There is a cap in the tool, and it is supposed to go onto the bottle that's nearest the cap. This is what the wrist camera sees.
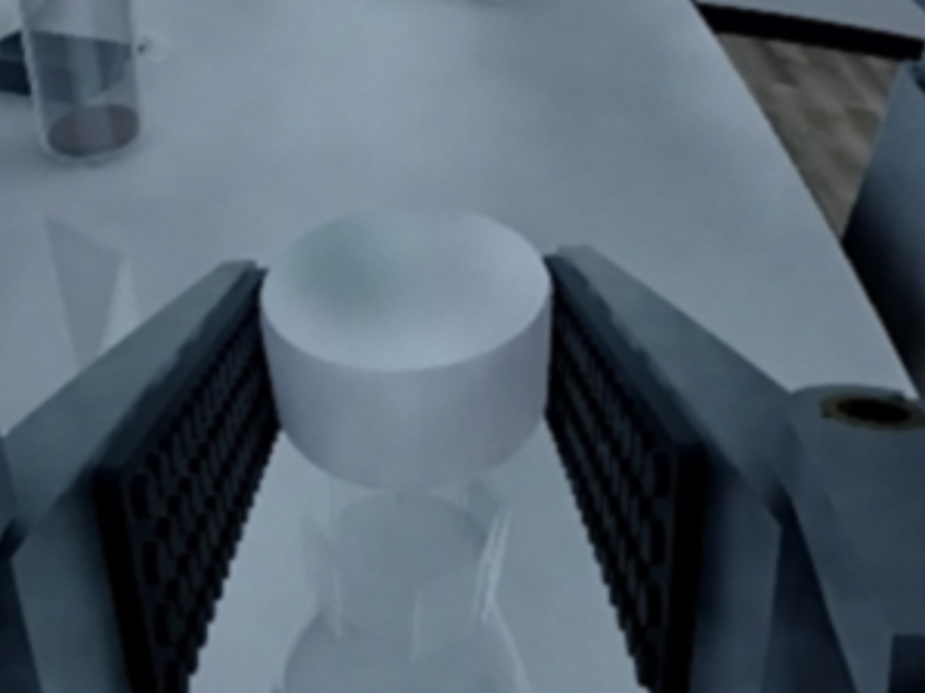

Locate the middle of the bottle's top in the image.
[405, 510]

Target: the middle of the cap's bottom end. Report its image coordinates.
[411, 401]

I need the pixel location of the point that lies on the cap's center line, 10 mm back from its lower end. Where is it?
[408, 337]

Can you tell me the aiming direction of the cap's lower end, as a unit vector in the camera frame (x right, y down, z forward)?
[0.03, 0.64, 0.76]

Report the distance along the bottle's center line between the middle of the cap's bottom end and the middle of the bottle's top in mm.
16.1 mm

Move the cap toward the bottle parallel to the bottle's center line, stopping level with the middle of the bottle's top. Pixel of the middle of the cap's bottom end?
[407, 488]

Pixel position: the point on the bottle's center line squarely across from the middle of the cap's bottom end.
[410, 423]

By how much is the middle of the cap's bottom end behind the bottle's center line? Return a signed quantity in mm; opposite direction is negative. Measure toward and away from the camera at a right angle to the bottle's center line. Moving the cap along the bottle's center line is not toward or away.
4.0

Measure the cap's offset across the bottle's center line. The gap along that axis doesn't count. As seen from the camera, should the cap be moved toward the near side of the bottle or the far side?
near

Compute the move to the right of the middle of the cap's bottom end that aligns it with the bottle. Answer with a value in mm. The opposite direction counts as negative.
0.0

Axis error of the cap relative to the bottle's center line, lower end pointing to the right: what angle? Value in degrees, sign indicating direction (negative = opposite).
5

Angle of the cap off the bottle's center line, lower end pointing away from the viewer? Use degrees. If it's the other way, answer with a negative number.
-2
